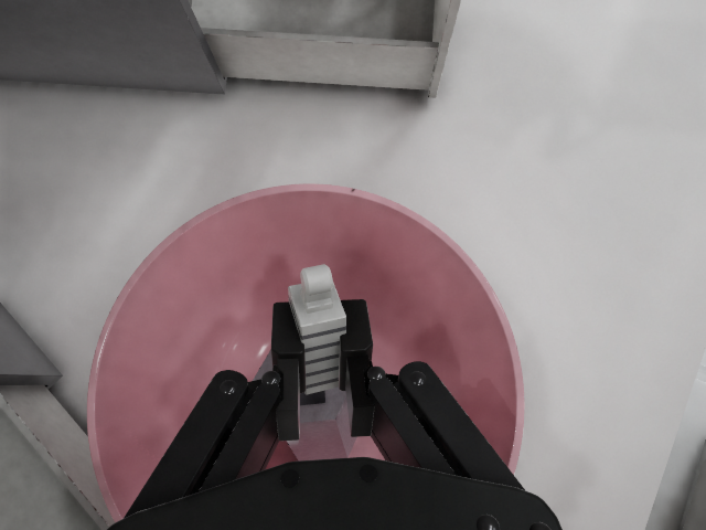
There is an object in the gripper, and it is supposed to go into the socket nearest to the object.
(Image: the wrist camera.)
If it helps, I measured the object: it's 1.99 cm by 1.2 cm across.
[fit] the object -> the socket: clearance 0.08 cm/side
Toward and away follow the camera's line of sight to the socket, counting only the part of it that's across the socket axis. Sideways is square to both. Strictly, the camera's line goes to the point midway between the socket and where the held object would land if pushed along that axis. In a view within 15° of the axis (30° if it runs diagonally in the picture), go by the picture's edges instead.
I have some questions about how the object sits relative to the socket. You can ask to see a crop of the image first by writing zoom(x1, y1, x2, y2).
zoom(190, 210, 510, 530)
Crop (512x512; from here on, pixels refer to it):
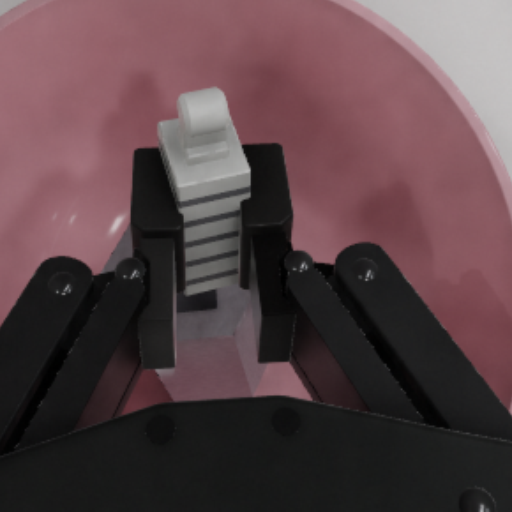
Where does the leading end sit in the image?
(203, 243)
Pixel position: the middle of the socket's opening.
(184, 266)
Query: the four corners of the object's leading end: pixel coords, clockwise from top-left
(159, 207), (220, 194), (250, 281), (185, 297)
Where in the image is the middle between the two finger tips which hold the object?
(207, 173)
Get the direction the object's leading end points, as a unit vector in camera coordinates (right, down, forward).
[-0.04, 0.69, 0.73]
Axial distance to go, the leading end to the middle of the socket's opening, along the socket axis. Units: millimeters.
36.2 mm
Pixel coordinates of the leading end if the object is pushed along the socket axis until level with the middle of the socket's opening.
(225, 313)
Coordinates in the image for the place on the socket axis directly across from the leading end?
(156, 191)
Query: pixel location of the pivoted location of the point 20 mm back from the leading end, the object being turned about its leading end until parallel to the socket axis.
(187, 192)
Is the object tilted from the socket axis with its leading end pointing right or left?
Left
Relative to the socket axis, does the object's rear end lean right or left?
Right
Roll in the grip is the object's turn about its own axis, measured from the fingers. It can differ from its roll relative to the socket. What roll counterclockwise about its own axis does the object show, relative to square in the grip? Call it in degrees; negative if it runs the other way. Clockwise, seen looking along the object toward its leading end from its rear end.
12.6
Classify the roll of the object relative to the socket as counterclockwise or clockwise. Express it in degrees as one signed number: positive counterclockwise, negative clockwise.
12.8
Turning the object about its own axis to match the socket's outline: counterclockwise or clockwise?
Clockwise
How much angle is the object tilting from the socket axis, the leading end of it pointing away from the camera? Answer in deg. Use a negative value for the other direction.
-6.6
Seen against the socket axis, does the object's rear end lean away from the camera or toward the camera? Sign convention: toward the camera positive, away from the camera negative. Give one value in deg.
-6.6
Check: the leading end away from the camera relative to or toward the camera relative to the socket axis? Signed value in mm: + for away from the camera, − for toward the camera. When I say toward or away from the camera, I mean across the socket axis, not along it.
-13.7
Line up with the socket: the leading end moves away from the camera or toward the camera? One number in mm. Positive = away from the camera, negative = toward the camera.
13.7
